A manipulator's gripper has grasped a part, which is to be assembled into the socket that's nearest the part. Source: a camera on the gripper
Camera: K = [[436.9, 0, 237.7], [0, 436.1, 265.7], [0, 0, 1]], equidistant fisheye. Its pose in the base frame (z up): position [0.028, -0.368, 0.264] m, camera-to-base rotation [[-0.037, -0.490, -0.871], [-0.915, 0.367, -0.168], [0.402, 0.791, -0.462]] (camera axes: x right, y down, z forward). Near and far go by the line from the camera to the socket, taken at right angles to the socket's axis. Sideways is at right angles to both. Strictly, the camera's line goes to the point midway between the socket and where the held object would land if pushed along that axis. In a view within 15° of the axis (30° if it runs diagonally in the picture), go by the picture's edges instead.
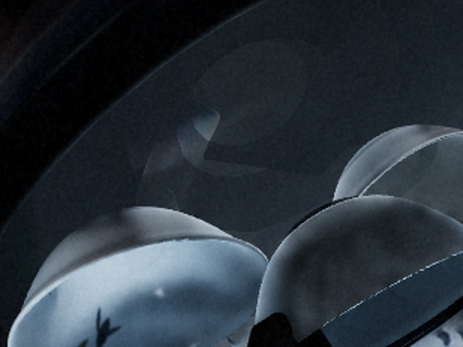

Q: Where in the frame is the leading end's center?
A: (326, 230)

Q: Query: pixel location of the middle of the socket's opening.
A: (261, 113)

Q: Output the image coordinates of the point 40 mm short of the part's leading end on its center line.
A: (373, 311)

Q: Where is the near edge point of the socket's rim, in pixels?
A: (220, 57)

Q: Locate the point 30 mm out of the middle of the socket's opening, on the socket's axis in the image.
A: (291, 153)

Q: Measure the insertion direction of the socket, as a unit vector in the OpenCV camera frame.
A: [-0.40, -0.79, 0.46]

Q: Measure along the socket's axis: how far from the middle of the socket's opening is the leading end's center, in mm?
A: 67.5 mm

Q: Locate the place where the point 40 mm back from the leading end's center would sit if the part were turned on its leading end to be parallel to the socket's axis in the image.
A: (376, 308)

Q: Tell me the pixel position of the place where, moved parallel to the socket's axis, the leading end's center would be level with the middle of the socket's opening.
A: (258, 129)

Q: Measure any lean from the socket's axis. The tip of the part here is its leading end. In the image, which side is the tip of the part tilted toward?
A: Right

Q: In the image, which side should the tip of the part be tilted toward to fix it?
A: Left

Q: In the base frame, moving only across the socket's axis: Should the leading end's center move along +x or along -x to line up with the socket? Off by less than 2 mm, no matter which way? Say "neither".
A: +x

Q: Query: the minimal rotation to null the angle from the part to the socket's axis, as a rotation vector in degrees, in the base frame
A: [1, 2, 0]

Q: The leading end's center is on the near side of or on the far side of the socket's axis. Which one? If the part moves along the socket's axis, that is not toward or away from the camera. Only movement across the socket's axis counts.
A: far side

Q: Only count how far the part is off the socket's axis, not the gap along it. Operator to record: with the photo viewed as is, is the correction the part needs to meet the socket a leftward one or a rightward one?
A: Rightward

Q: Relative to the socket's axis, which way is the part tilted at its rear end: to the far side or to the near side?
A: far side
